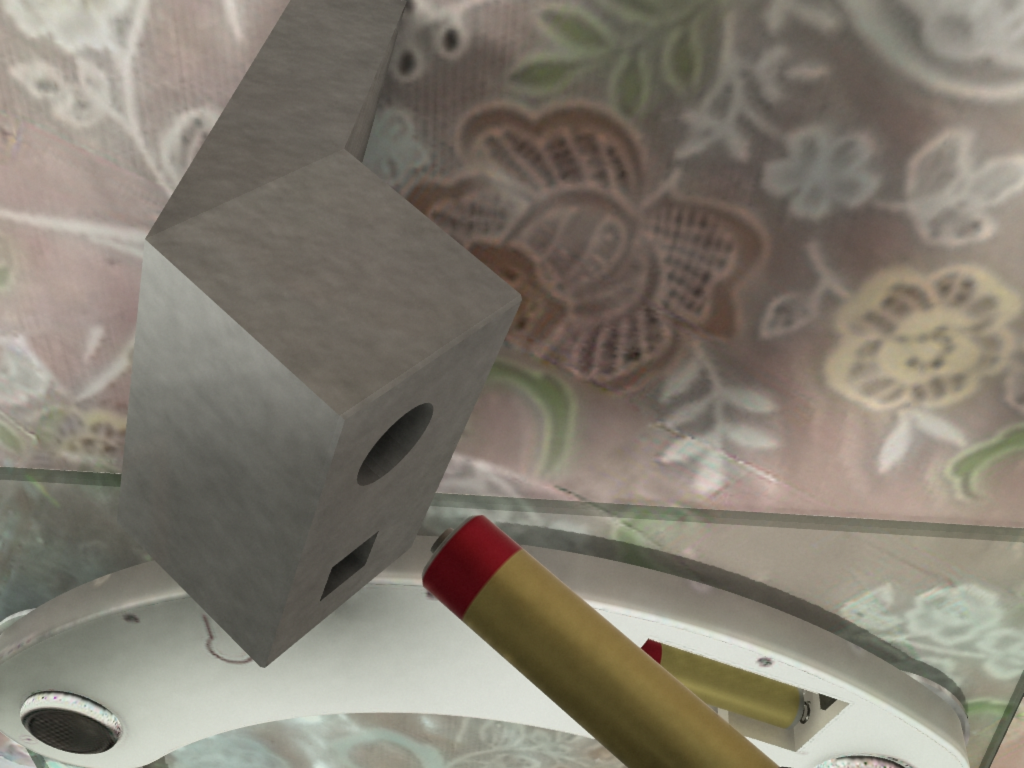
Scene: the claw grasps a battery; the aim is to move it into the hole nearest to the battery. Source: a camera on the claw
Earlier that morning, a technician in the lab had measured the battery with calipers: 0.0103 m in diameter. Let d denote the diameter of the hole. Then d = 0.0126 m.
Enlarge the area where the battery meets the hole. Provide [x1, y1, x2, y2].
[280, 228, 820, 768]
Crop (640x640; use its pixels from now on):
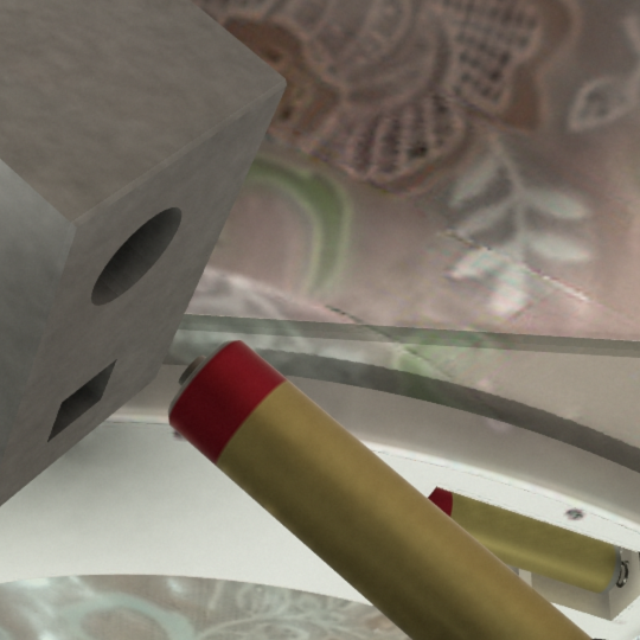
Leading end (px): (190, 369)
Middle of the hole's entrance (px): (137, 256)
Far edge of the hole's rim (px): (149, 269)
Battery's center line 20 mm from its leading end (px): (355, 511)
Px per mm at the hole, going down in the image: 10.2
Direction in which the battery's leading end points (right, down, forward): [-0.76, -0.61, 0.24]
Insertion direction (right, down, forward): [-0.74, -0.63, 0.25]
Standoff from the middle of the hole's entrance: 12.4 mm
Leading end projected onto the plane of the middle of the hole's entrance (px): (97, 283)

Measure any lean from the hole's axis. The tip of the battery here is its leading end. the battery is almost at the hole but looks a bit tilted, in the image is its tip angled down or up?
its tip is angled down.

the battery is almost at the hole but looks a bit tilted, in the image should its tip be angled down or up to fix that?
its tip should be angled up.

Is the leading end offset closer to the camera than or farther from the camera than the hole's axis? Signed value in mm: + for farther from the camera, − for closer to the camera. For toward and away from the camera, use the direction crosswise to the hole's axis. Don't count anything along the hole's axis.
-3.8
